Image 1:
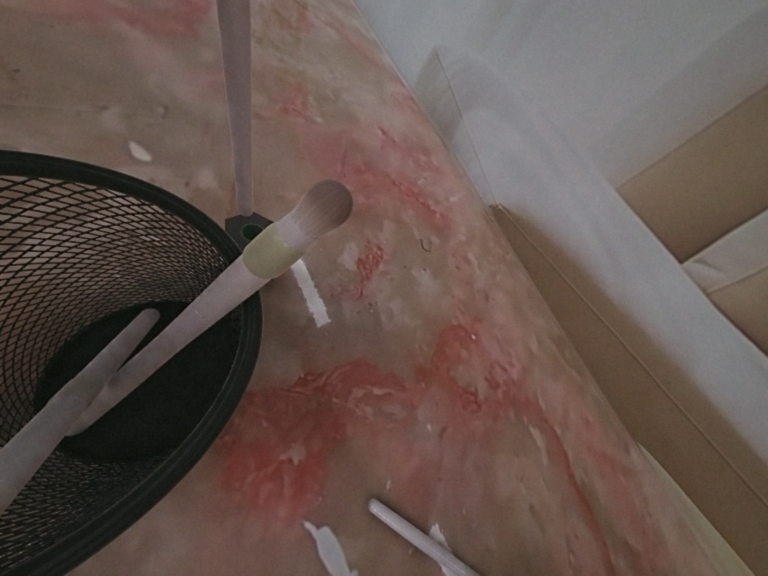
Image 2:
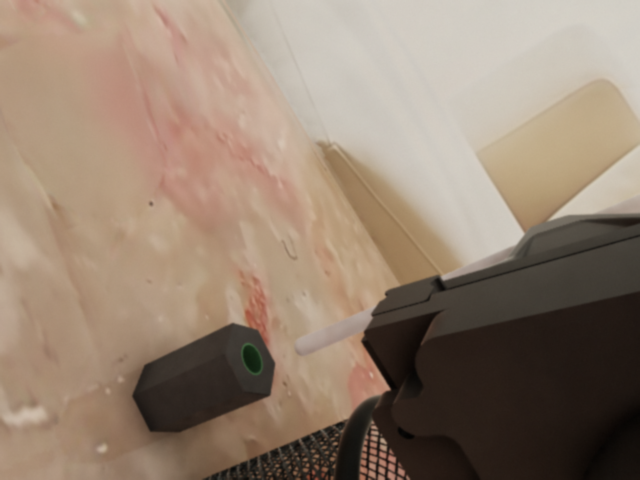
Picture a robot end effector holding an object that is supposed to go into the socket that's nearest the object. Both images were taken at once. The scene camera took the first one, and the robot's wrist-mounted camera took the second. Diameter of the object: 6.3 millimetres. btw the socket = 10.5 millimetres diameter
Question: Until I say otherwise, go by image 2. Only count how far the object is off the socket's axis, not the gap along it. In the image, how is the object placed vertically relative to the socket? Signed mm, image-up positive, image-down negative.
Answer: -3 mm
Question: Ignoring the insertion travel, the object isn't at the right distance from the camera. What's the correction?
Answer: Move it farther from the camera.
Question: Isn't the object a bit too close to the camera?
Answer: Yes
